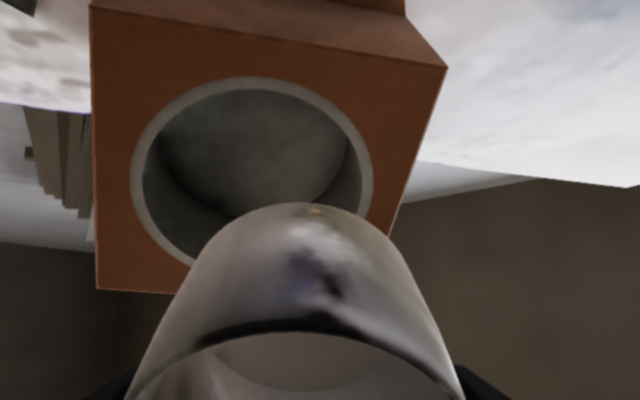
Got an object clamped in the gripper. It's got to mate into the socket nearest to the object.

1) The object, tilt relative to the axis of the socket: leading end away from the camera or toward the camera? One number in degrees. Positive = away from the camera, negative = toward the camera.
11
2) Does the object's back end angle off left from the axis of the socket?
Yes
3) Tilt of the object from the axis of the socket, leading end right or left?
Right
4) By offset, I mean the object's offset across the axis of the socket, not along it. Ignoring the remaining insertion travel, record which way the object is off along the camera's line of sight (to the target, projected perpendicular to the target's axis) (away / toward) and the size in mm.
Away, 9 mm
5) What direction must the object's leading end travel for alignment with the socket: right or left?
Left
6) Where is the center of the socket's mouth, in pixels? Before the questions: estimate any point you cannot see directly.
(256, 191)
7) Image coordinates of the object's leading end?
(302, 302)
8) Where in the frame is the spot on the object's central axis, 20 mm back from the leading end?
(301, 353)
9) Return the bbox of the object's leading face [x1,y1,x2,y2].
[189, 200, 412, 387]
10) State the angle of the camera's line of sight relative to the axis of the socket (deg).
34°
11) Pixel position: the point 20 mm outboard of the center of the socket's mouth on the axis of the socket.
(257, 231)
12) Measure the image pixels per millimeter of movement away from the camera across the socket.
2.7
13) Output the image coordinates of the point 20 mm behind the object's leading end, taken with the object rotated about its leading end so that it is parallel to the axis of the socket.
(310, 365)
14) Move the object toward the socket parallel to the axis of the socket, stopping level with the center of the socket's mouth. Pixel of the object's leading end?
(291, 212)
